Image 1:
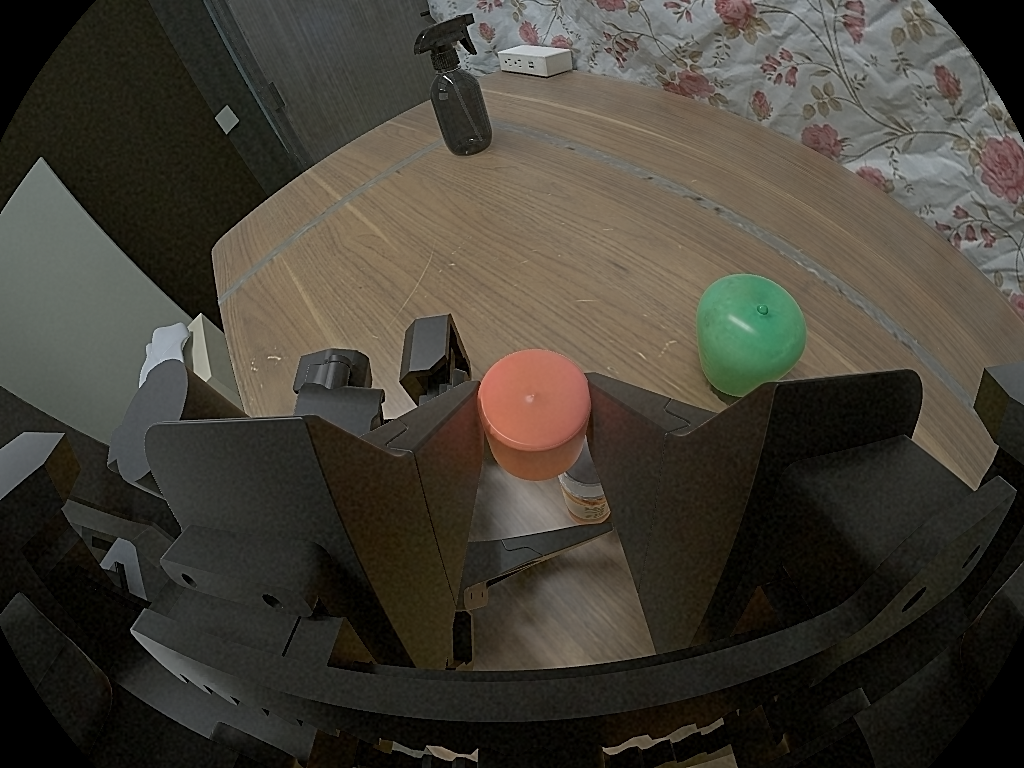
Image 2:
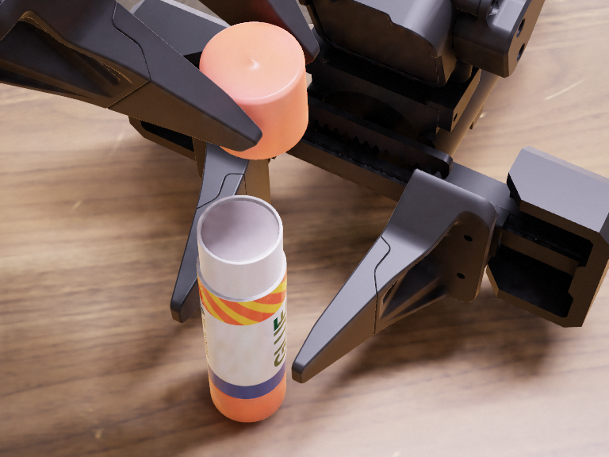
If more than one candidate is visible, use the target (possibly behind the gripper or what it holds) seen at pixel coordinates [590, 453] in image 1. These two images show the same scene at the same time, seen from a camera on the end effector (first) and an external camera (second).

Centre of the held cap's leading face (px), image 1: (536, 435)
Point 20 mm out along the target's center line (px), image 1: (590, 433)
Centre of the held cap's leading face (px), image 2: (258, 118)
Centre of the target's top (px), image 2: (239, 228)
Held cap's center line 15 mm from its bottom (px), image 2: (254, 84)
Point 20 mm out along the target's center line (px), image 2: (237, 185)
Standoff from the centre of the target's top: 30 mm
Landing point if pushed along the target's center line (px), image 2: (260, 187)
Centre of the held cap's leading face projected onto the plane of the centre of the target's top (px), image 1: (547, 465)
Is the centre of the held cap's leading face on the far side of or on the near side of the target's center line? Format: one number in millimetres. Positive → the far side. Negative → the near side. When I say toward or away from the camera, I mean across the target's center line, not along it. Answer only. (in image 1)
-2
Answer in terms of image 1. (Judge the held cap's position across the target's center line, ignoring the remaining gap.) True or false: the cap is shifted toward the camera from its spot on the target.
True
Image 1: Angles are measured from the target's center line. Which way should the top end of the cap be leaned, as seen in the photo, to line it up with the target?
Left
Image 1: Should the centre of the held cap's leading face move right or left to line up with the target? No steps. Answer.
Right
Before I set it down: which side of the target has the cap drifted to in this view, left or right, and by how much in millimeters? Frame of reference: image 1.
Left, 16 millimeters
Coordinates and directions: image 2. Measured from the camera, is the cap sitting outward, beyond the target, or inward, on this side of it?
Outward
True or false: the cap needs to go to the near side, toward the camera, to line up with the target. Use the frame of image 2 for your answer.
True
